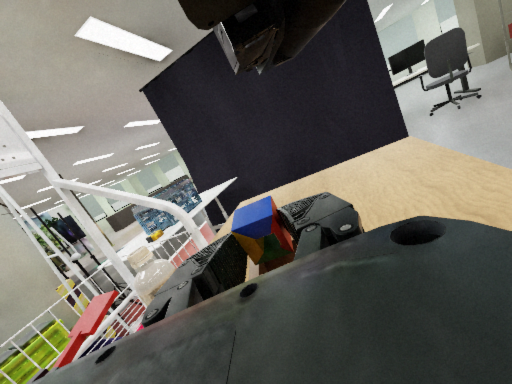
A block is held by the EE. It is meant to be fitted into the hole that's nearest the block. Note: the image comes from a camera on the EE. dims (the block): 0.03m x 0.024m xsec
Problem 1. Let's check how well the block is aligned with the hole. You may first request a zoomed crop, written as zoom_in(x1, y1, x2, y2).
zoom_in(220, 170, 320, 270)
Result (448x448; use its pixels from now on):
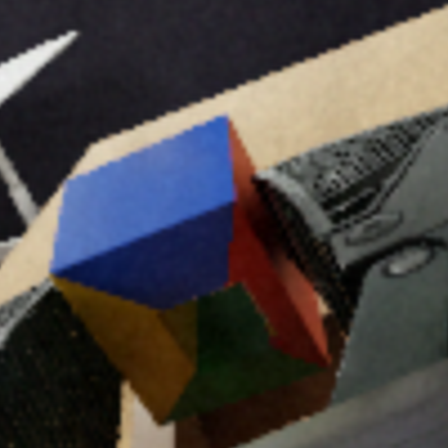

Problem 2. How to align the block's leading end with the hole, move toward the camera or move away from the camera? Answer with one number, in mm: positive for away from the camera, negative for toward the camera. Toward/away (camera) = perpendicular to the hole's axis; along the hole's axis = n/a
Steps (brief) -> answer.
Lower end at [238, 345], hole at [259, 386]
Gap along the axis ≈ 5.8 mm
Pushed straight in, it lands at [253, 372]
Its miss has a component of 14.7 px away from the camera
Scale that way ≈ 3.16 px/mm
Offset = 14.7 / 3.16 = 4.7 mm
=> -4.7

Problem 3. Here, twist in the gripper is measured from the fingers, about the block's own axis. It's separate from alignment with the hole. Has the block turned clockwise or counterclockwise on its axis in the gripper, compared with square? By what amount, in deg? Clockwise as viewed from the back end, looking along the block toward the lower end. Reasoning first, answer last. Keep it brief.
Across its lower end, its midline runs from [159, 374] to [321, 316]
Square in the fingers, that would run from [160, 383] to [318, 308]
So it's rolled about 8° clockwise
=> clockwise, 8 deg

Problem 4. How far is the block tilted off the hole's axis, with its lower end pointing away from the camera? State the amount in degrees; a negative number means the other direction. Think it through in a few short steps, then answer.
If it were straight, the block would be seen about 62° from end-on
It's seen about 49° from end-on
Its back end leans 62 - 49 = 13° toward the camera, so its lower end points away from the camera
=> +13

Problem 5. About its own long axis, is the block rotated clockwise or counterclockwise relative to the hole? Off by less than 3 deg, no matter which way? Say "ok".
clockwise
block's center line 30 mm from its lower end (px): [158, 217]
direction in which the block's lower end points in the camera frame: [0.45, 0.78, 0.44]
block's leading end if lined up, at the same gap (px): [244, 358]
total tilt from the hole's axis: 13 deg
